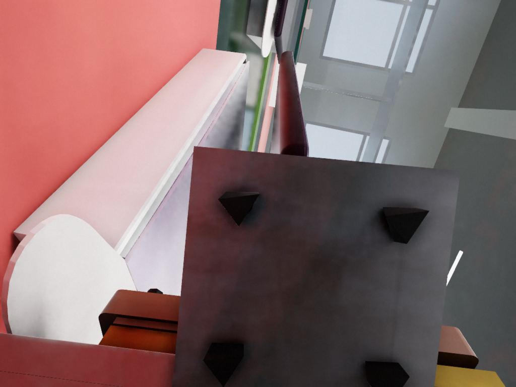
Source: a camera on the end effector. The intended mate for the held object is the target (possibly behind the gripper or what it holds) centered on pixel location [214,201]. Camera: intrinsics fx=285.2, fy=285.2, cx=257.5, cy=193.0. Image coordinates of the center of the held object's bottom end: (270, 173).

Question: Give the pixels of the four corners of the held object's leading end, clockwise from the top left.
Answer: (280, 51), (280, 153), (256, 342), (267, 179)
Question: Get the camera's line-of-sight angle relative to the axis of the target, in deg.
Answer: 79
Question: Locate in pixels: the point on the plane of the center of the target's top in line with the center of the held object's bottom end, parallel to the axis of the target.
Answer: (221, 162)
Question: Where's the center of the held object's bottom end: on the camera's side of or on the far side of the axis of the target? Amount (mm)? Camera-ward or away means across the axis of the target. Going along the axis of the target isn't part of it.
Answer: Unclear from this view: probably between 6 mm to the camera's side and 7 mm to the far side. I'd look again from closer, or from another side.
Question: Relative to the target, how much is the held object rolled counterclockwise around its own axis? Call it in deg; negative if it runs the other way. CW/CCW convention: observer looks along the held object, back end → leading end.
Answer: -8
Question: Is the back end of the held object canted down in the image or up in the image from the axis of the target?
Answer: up
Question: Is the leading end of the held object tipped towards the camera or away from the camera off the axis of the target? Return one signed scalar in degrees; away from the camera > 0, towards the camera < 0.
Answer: -3
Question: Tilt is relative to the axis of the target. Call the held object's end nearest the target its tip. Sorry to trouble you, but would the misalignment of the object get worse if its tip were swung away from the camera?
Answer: No
